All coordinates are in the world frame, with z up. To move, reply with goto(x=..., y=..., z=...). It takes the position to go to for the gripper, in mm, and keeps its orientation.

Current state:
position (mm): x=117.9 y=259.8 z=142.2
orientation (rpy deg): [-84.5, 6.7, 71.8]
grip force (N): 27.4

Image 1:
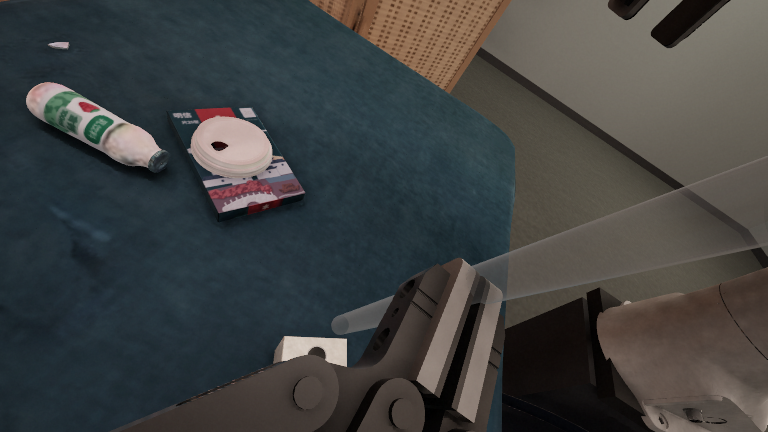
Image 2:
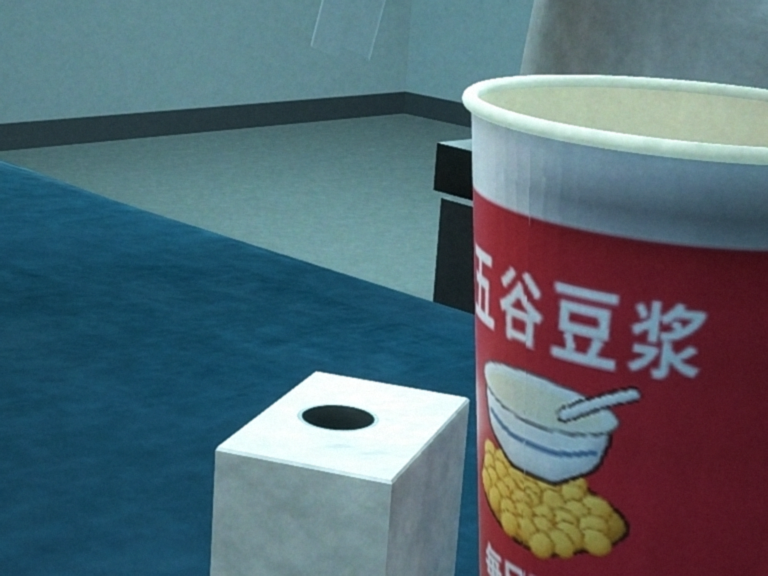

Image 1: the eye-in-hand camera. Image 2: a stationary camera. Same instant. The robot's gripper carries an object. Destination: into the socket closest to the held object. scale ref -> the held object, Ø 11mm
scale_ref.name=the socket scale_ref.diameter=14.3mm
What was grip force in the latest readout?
27.4 N
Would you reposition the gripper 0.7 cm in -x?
goto(x=110.9, y=259.8, z=142.2)
